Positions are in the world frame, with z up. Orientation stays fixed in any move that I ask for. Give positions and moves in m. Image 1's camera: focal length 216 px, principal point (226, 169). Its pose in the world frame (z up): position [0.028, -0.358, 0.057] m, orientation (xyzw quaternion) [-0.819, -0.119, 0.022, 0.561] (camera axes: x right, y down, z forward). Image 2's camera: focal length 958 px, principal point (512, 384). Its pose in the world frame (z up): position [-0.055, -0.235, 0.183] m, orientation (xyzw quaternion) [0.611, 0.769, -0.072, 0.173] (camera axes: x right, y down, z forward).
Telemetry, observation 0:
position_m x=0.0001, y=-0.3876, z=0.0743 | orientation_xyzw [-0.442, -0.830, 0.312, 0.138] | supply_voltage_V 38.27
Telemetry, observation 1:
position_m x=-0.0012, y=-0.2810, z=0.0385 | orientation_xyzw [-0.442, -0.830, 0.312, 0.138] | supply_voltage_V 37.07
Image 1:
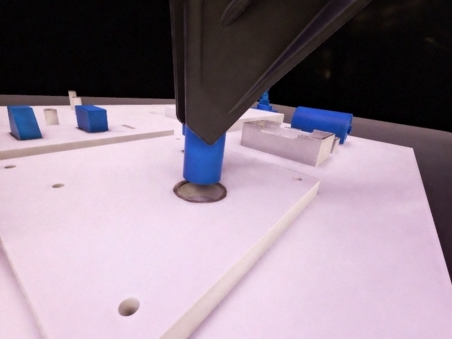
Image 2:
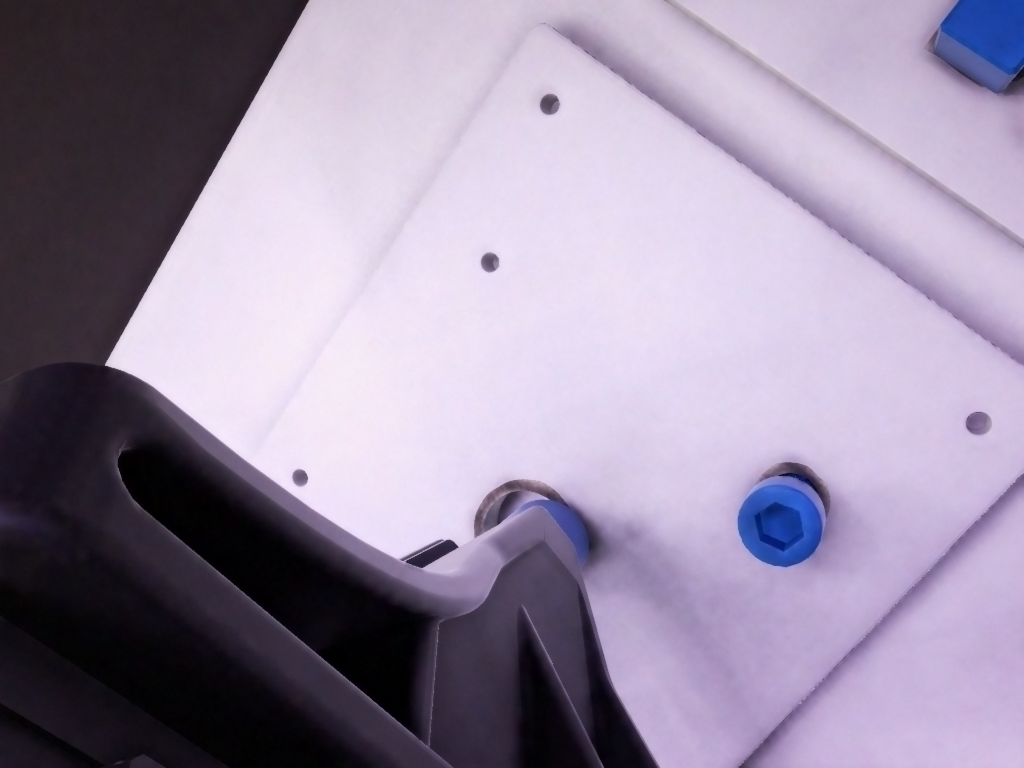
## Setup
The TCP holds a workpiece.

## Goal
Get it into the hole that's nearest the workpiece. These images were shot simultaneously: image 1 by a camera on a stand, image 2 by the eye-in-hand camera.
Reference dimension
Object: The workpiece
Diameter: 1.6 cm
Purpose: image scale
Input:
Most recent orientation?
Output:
[-0.442, -0.830, 0.312, 0.138]
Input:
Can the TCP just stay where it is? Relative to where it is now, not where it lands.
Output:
x=0.0000, y=0.0000, z=0.0000
